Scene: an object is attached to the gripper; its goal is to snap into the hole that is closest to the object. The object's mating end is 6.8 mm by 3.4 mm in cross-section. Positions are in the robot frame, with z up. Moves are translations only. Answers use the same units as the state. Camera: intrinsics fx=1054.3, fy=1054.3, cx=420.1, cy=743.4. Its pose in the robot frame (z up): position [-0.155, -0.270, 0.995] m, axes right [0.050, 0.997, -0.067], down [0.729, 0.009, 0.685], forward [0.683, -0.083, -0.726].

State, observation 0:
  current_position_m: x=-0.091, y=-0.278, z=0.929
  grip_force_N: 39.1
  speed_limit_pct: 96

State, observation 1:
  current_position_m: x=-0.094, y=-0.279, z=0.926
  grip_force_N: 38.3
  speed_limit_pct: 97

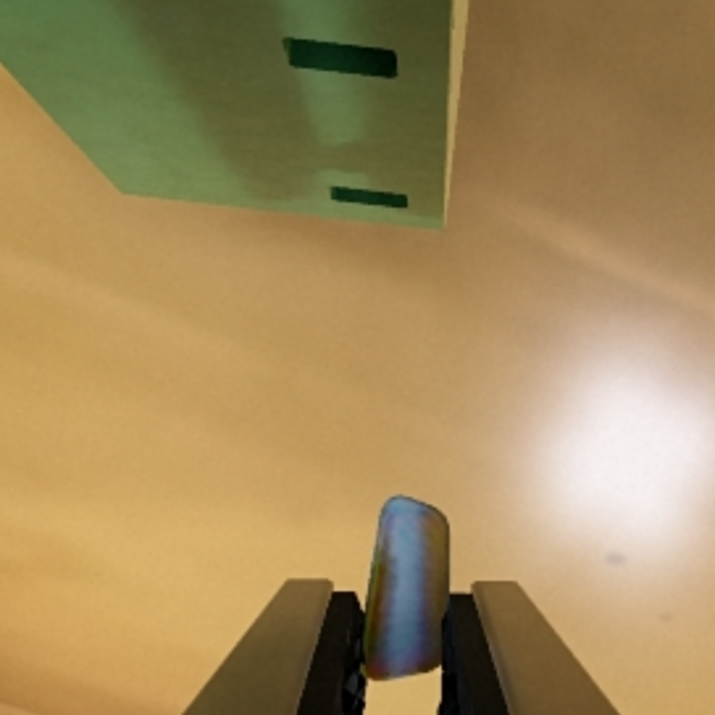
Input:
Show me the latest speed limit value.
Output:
97%
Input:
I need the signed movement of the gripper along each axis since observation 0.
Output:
x=-0.003, y=-0.001, z=-0.003
